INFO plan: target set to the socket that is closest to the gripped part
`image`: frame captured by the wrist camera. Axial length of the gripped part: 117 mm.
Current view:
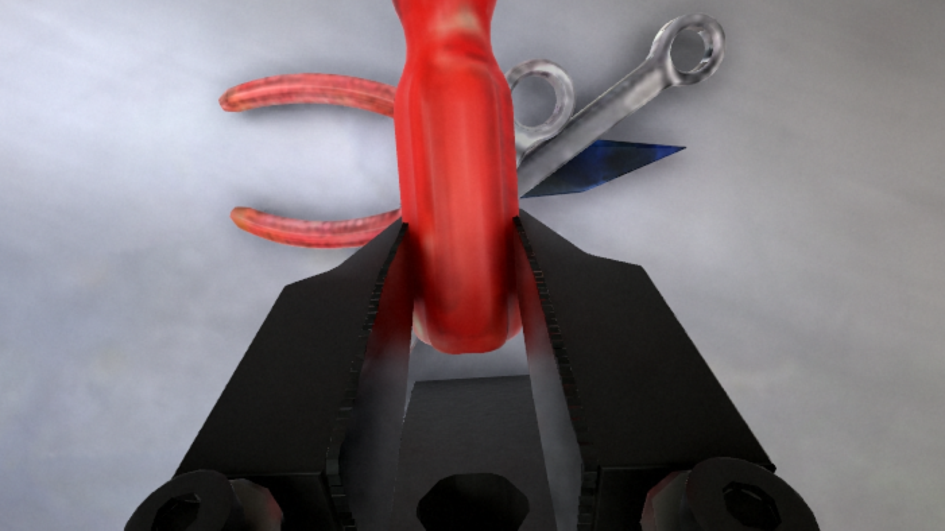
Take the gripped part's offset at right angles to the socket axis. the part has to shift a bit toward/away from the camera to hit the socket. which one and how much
away, 2.0 mm

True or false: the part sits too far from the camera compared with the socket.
False

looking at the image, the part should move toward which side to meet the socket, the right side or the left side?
the left side
